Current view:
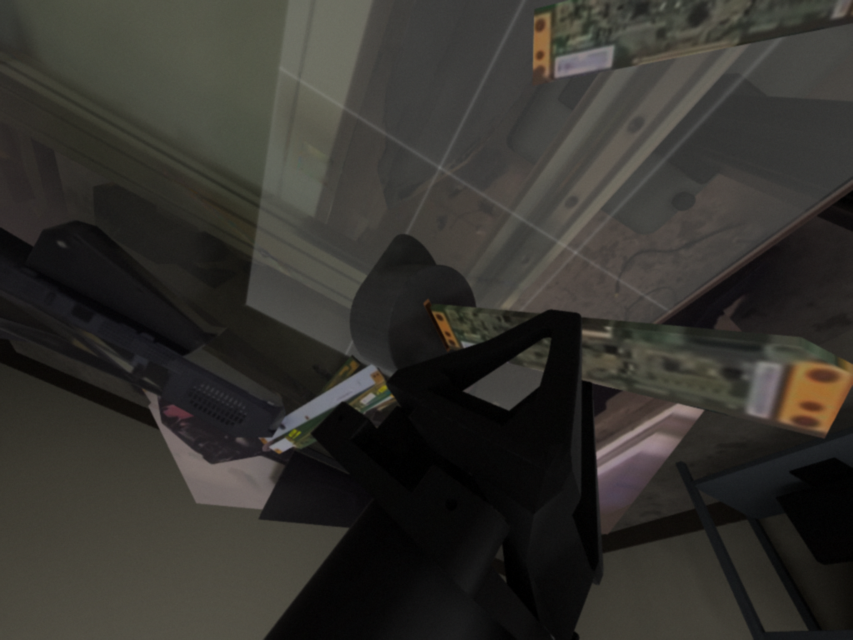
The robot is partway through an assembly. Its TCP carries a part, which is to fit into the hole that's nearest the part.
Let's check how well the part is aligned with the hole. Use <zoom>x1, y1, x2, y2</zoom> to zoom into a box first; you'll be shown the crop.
<zoom>350, 170, 710, 530</zoom>
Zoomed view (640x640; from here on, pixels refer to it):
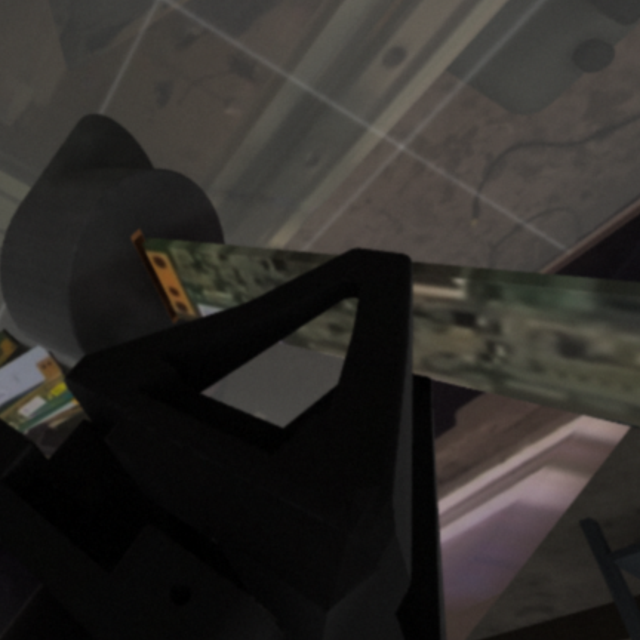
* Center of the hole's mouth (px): [157, 278]
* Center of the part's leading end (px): [163, 279]
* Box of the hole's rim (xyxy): [133, 234, 179, 319]
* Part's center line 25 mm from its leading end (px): [218, 289]
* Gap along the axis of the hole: 1 mm
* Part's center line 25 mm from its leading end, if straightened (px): [216, 291]
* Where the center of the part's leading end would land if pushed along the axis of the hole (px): [161, 279]
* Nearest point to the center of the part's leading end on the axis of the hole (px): [159, 279]
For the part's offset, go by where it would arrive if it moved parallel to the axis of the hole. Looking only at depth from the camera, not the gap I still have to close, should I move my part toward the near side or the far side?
Toward the near side.
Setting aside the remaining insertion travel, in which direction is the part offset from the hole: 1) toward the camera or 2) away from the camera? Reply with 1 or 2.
2
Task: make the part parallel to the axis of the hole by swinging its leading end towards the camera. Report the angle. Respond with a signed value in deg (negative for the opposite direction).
-2
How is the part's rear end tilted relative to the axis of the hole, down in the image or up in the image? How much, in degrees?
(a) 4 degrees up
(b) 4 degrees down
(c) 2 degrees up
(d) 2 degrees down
c
